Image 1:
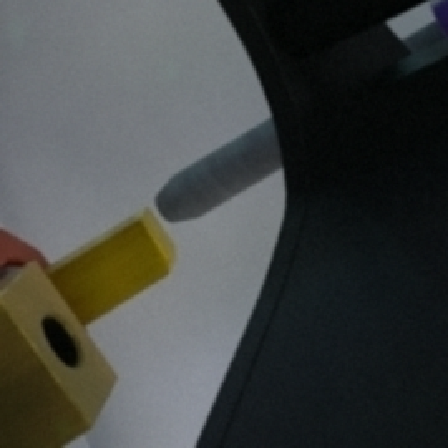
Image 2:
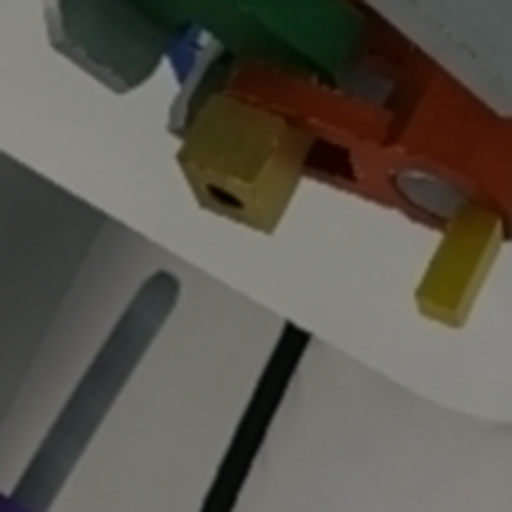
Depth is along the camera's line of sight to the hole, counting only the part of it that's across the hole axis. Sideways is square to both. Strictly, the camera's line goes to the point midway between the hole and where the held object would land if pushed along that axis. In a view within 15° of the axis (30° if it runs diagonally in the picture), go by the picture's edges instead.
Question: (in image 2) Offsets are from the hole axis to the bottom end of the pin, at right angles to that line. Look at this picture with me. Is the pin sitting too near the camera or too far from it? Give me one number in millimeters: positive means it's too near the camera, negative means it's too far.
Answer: +8.8 mm

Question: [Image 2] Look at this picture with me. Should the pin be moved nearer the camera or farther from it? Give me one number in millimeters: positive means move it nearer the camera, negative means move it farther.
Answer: -8.8 mm

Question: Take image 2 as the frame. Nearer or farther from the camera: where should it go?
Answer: farther

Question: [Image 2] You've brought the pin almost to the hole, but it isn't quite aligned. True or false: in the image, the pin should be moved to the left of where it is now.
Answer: False

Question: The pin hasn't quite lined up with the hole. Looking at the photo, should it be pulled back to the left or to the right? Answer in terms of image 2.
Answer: It should be pulled back to the right.

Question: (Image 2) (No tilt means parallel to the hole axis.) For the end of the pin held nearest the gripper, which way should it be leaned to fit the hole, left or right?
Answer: right

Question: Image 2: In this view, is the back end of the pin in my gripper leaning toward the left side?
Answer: Yes
